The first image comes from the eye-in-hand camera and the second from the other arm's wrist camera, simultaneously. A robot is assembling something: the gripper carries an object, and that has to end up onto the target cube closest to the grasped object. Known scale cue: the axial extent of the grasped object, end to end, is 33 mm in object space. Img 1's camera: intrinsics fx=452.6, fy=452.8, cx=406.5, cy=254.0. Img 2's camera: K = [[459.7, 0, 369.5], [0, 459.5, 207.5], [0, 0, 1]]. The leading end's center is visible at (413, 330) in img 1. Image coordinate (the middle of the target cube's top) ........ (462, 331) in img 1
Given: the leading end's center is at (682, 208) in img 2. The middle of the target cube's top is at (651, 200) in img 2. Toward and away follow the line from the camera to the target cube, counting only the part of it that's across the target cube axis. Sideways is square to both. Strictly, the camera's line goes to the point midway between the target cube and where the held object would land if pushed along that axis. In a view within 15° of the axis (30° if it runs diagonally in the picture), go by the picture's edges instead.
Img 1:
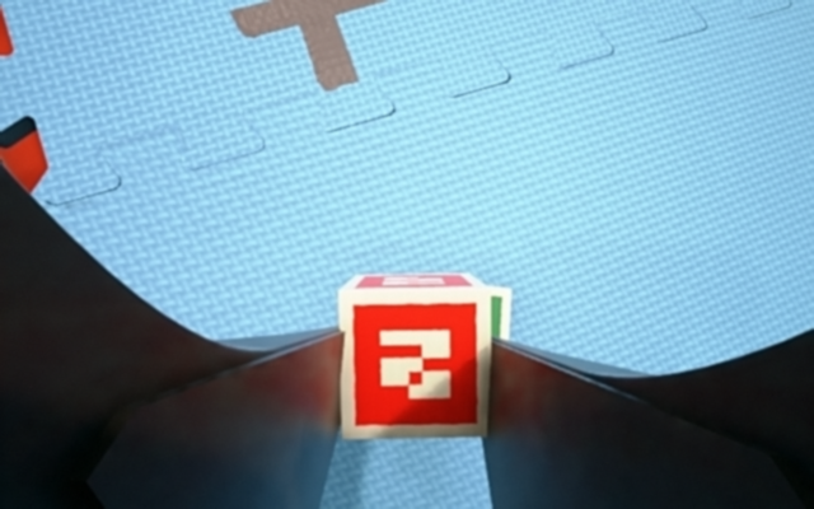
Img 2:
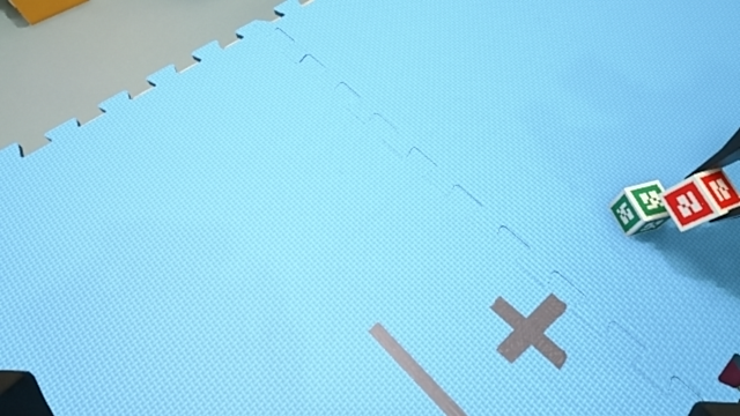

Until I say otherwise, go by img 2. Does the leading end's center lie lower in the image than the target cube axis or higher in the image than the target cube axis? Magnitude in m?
0.0197 m lower
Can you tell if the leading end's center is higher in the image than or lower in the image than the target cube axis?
Lower
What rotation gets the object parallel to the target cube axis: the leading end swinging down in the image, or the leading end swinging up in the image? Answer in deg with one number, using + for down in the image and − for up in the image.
12.1
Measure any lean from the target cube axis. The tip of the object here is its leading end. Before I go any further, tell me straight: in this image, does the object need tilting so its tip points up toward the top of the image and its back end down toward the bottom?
No
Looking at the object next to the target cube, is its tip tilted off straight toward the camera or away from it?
Its tip is tilted off toward the camera.
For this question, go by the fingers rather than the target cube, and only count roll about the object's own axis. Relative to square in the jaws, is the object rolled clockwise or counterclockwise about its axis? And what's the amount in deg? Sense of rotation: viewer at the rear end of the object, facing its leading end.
5.2° counterclockwise
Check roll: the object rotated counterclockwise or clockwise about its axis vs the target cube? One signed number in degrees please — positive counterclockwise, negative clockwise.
7.6
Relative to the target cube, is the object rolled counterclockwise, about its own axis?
Yes
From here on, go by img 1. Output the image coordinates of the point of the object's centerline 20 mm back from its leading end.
(414, 349)
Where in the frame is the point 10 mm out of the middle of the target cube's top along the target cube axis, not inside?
(471, 330)
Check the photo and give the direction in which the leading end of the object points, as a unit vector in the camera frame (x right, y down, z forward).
[0.00, -0.06, 1.00]
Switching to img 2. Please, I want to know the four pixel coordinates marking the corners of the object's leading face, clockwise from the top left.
(657, 194), (683, 185), (706, 221), (680, 232)
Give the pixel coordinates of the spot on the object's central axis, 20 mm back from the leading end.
(705, 197)
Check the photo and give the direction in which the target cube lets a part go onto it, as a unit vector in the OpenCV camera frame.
[-0.01, 0.49, 0.87]
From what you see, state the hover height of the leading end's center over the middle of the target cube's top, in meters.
0.0200
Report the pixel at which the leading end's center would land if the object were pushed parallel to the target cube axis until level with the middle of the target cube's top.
(667, 220)
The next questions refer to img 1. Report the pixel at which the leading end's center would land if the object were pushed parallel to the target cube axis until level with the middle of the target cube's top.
(402, 331)
